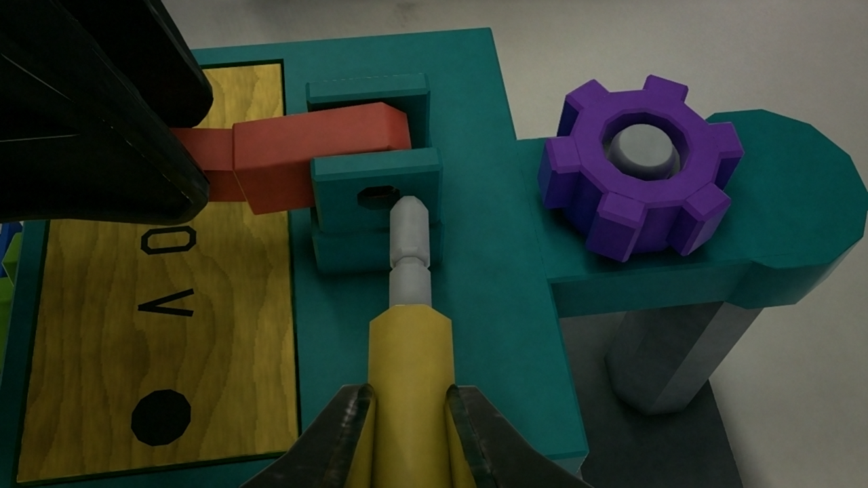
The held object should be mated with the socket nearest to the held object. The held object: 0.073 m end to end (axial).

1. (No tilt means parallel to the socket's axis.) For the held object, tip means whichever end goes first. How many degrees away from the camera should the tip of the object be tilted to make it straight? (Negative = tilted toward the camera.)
-13°
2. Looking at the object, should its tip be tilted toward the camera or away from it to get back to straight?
toward
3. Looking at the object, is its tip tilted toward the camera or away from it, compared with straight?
away
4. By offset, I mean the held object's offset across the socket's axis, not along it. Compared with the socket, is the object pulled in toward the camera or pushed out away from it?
Pulled in
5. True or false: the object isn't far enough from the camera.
True
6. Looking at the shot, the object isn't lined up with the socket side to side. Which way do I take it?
Left
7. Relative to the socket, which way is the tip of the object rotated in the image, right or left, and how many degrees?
Right, 4 degrees
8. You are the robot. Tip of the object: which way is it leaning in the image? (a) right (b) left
a
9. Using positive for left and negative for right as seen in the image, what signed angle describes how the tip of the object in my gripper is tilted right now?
-4°
